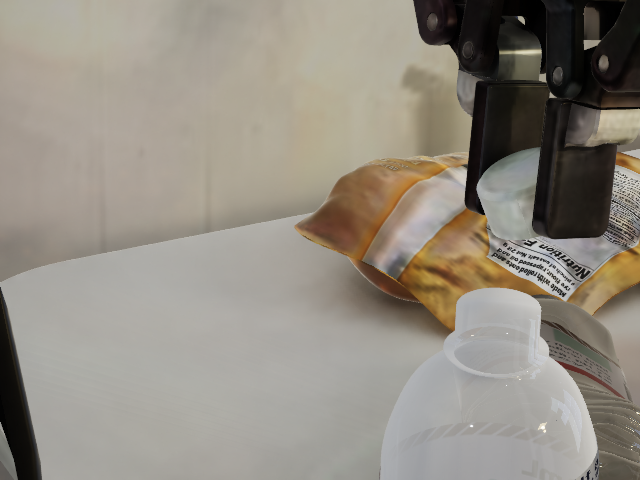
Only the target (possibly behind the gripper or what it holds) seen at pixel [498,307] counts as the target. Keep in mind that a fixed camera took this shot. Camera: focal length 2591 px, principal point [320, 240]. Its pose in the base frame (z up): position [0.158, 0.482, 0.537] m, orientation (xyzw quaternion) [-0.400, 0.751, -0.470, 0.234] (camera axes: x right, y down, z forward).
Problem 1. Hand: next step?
Swing the grasped cap's upper end 21° right and 3° away from the camera, pivoting on its leading end. Shift the grasped cap 9.0 mm left and 1.9 mm toward the camera. Then push it straight on.

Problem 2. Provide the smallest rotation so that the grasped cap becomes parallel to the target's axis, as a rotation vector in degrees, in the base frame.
[18, -12, 0]

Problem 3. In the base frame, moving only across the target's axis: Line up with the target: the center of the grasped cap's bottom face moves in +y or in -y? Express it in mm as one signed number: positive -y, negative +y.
-8.1

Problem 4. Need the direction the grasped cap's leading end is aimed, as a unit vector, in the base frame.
[-0.20, -0.31, -0.93]

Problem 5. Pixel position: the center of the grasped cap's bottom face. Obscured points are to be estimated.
[537, 213]

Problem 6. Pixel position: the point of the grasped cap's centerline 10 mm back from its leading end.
[526, 183]

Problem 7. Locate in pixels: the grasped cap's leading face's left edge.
[490, 226]

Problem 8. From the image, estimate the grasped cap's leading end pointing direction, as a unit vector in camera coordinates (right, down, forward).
[0.34, 0.84, 0.43]

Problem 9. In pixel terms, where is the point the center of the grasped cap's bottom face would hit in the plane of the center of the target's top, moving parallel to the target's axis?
[530, 306]

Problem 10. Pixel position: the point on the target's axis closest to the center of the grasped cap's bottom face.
[504, 214]

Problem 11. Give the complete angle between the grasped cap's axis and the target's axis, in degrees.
22
